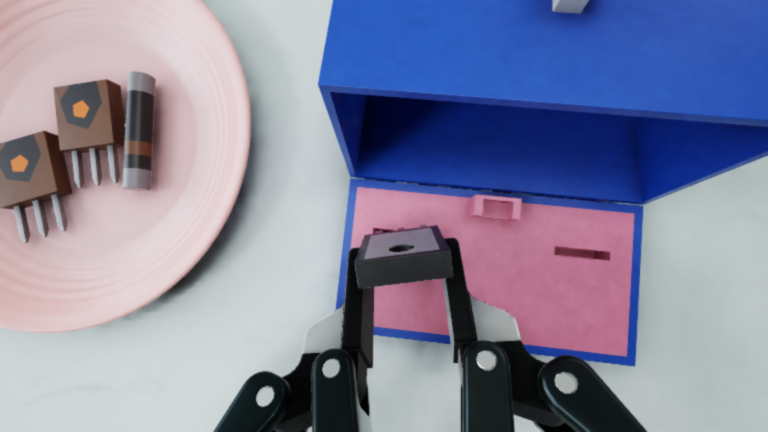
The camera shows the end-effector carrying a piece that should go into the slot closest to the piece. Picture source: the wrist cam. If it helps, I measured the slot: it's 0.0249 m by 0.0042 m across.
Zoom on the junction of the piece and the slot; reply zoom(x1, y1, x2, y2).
zoom(310, 130, 470, 290)
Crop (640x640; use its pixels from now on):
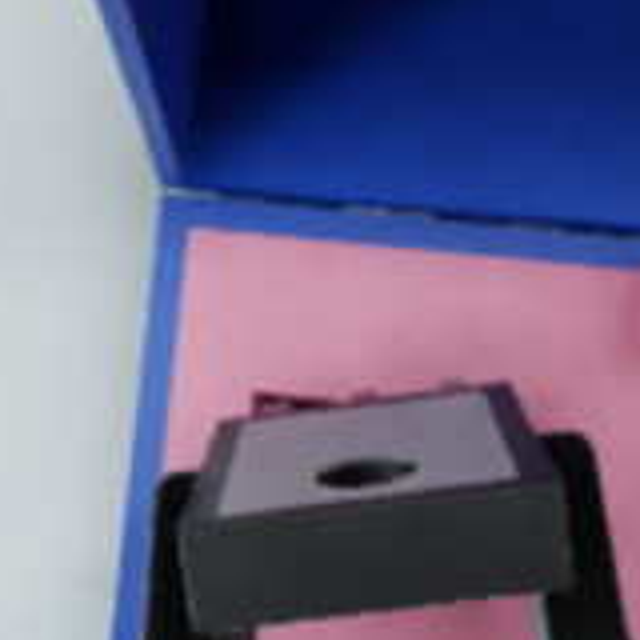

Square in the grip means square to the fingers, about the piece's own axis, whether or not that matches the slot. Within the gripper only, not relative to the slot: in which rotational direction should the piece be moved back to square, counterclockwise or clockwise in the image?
Clockwise

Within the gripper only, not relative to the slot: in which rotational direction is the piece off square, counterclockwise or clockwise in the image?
Counterclockwise

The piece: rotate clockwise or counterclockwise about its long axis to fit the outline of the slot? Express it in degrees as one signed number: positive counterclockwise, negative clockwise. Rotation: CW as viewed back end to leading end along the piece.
-14

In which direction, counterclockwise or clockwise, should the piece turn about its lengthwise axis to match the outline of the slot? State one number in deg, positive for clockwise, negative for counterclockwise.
14

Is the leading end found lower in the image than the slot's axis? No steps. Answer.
no

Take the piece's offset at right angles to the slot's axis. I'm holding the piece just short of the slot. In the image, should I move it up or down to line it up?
down

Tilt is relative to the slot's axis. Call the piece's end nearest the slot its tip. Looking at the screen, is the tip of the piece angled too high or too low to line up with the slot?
Too high

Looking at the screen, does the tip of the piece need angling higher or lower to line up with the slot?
Lower

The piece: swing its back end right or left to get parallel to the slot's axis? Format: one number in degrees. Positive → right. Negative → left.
-1
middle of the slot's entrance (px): (355, 417)
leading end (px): (364, 395)
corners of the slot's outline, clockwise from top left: (252, 388), (462, 410), (459, 446), (248, 424)
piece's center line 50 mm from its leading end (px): (374, 542)
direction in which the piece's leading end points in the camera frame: [0.03, -0.20, 0.98]
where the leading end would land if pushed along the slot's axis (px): (364, 396)
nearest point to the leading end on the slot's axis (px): (354, 417)
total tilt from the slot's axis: 16 degrees
